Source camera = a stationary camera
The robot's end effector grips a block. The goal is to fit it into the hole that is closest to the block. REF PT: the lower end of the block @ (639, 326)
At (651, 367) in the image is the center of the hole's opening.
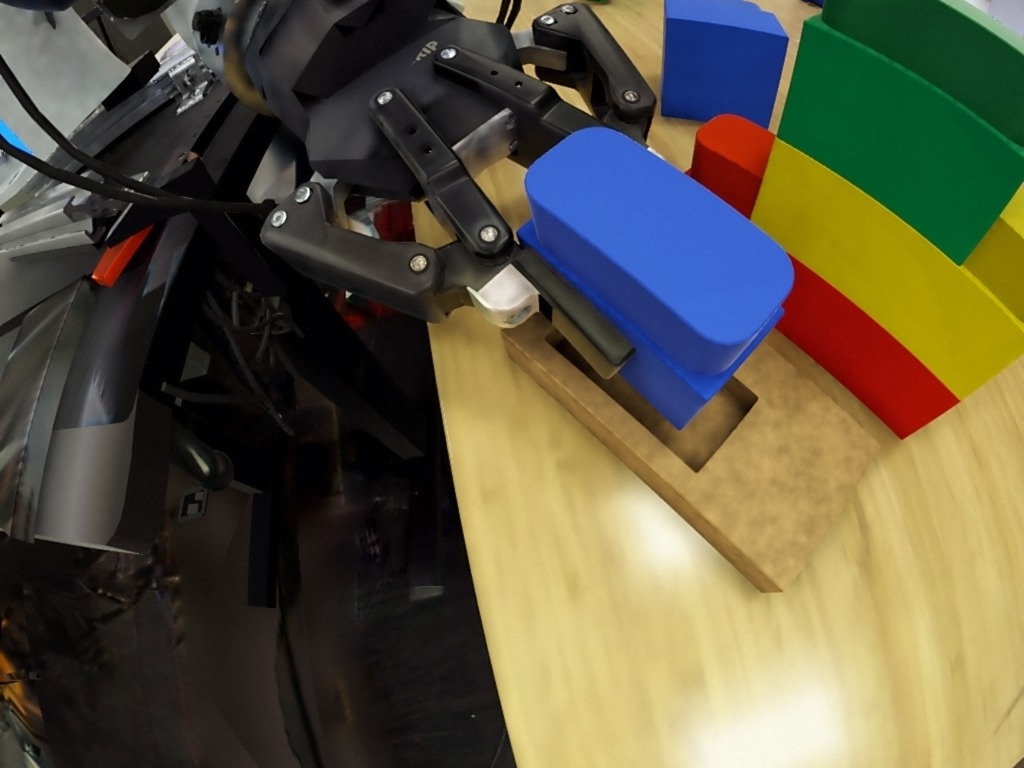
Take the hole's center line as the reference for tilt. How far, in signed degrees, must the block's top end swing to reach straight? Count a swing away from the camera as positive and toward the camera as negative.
+9°
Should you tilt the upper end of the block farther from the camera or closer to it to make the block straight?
farther
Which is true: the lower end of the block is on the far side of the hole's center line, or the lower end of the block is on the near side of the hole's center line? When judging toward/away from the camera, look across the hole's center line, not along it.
Far side
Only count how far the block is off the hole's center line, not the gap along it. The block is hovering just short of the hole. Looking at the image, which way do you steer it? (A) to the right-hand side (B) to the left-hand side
A
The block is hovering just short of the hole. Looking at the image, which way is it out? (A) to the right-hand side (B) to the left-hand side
B
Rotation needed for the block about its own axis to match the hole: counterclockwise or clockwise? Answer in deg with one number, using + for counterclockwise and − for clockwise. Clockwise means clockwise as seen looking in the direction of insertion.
1
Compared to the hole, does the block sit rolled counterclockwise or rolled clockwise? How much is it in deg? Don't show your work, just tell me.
1° clockwise
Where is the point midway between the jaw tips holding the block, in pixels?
(665, 316)
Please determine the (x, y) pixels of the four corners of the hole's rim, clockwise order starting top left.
(542, 338), (610, 279), (759, 397), (696, 474)
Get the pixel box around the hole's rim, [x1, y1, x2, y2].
[542, 279, 759, 474]
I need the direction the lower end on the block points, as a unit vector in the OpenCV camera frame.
[0.19, 0.27, 0.95]
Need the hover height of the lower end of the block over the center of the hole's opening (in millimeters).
6.3
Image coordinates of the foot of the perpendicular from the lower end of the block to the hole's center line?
(654, 358)
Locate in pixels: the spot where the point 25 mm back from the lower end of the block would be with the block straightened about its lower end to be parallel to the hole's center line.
(646, 277)
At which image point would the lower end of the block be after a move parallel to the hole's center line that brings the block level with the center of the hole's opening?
(637, 336)
